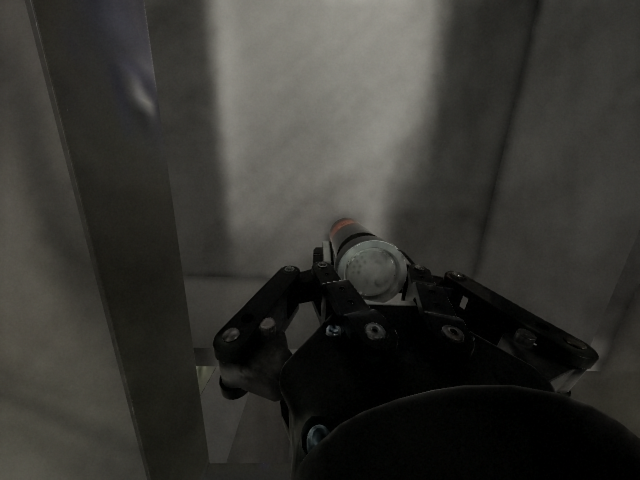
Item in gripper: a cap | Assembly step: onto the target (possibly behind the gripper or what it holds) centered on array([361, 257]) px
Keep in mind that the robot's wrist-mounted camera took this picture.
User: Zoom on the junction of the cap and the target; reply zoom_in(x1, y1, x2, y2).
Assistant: zoom_in(280, 190, 420, 330)
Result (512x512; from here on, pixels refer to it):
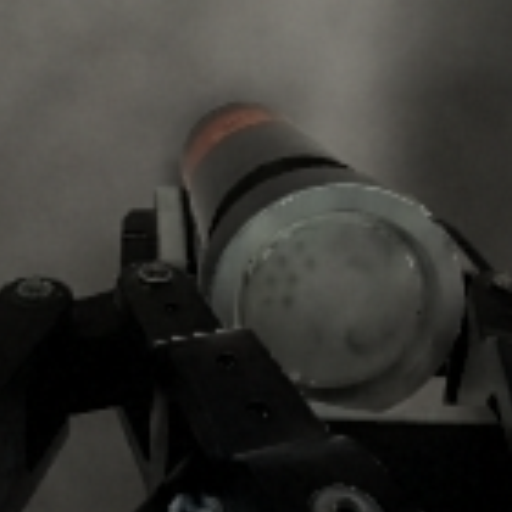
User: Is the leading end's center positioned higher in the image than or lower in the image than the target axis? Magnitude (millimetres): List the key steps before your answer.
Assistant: Leading end at [317, 280], target at [299, 245]
Gap along the axis ≈ 33.6 mm
Pushed straight on, it lands at [280, 221]
Its miss has a component of 23.8 px toward the top of the picture
Scale that way ≈ 4.4 px/mm
Offset = 23.8 / 4.4 = 5.4 mm
Answer: Higher, 5.4 mm
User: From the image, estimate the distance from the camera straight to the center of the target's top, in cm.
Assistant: 16.9 cm
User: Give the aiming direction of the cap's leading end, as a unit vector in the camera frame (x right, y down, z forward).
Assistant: [-0.02, -0.25, 0.97]
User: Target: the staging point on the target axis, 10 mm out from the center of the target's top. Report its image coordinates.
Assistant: [310, 261]
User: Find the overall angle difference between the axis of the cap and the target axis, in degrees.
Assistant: 0°
